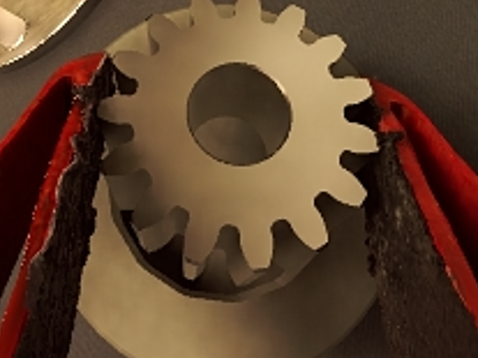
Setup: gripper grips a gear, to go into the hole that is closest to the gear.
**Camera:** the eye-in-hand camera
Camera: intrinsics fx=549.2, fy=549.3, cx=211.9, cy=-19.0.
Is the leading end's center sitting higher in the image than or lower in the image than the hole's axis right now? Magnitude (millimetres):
1 mm higher
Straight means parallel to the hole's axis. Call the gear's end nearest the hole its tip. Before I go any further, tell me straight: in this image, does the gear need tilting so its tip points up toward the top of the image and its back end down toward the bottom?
Yes
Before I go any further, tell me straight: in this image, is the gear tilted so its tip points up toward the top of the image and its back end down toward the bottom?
No
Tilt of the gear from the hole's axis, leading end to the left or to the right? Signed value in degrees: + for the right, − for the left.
-2
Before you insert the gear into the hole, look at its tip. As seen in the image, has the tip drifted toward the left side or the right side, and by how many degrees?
The left side, 2 degrees
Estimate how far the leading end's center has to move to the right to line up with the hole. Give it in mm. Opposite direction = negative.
0
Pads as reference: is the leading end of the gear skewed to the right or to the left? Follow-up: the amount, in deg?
0°
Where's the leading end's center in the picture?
(226, 156)
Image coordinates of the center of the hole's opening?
(223, 168)
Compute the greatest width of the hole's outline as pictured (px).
245
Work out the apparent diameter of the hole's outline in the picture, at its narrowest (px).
231
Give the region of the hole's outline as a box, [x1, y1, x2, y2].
[106, 56, 338, 301]
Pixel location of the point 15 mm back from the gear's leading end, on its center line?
(233, 132)
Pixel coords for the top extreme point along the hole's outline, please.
(222, 55)
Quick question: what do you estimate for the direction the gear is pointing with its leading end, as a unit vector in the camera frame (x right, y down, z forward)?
[-0.05, 0.53, 0.84]
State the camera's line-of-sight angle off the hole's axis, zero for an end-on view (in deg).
7
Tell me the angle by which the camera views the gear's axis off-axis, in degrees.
15
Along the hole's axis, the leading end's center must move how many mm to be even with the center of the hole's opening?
Hard to tell from nearly end-on: roughly 8 to 21 mm. A look from the side would settle it.
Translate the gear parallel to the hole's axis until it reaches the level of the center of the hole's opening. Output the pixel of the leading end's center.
(224, 164)
